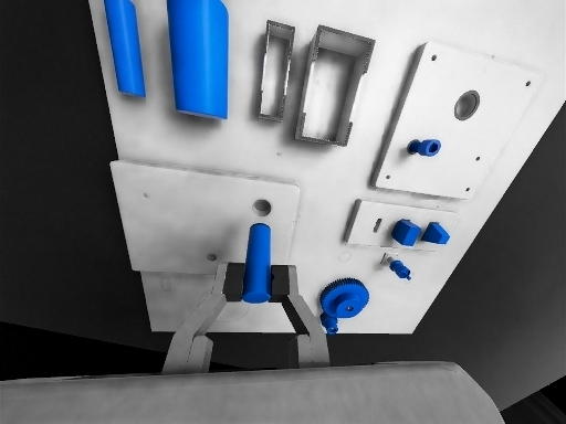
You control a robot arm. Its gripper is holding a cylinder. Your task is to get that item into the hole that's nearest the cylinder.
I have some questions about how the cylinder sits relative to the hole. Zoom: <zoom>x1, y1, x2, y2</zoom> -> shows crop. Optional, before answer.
<zoom>200, 170, 350, 320</zoom>
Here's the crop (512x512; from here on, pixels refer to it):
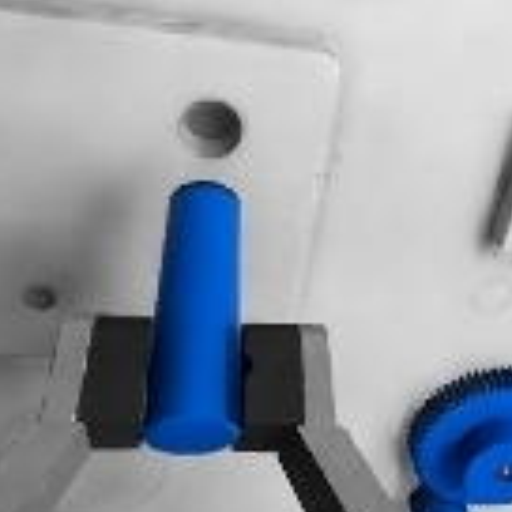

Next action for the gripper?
Swing the cylinder's rear end 21 degrees toward the camera, pivoting on its leading end. Shift the cylinder 4.8 mm toward the camera. Then push it straight in.
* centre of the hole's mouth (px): (210, 130)
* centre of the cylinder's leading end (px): (204, 203)
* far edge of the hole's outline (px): (208, 159)
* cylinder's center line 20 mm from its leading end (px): (199, 281)
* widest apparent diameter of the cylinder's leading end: 72 px
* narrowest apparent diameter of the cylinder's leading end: 46 px
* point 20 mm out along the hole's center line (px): (208, 161)
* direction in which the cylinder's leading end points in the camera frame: [-0.05, -0.69, 0.72]
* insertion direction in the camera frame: [-0.09, -0.39, 0.92]
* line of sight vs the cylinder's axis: 50 degrees
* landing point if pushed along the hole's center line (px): (208, 146)
